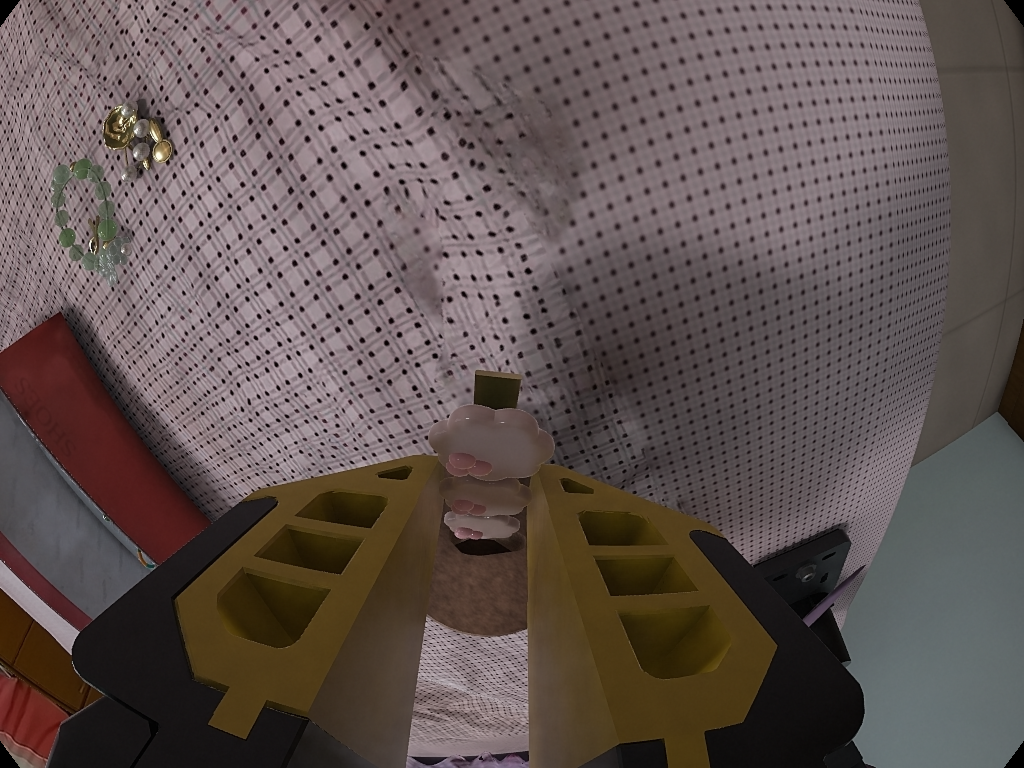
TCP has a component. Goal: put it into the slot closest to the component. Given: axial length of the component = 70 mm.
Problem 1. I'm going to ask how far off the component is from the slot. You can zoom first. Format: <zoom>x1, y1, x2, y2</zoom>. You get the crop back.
<zoom>410, 410, 600, 600</zoom>
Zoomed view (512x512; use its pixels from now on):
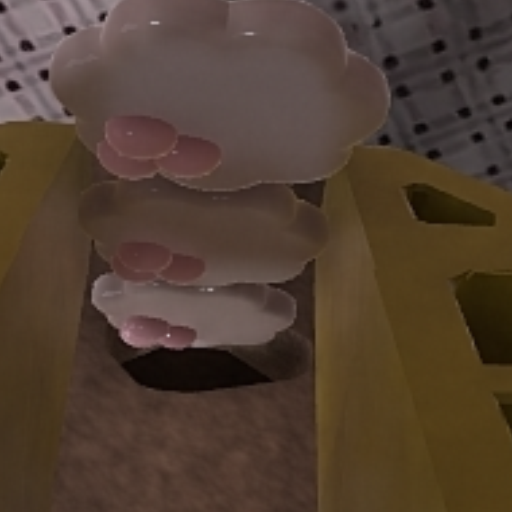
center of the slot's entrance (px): [209, 345]
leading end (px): [190, 336]
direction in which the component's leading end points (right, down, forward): [-0.10, 0.57, 0.82]
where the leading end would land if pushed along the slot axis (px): [188, 341]
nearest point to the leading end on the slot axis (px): [211, 341]

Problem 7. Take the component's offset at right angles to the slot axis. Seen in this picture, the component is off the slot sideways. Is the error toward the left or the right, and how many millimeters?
Toward the left, 2 mm

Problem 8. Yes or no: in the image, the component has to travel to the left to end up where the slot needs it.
No

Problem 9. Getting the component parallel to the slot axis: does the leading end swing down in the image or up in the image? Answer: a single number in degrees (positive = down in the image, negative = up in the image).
-4.7

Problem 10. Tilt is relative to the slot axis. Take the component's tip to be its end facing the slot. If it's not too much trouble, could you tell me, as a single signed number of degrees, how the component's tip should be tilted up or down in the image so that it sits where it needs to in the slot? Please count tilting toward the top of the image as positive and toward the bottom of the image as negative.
+4.7°

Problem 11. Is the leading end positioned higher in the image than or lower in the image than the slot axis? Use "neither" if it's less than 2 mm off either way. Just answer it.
neither

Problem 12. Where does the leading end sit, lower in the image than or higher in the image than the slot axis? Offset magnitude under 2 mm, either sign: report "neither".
neither

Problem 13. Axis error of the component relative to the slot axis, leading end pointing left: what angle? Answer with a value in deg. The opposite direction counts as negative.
-0.9
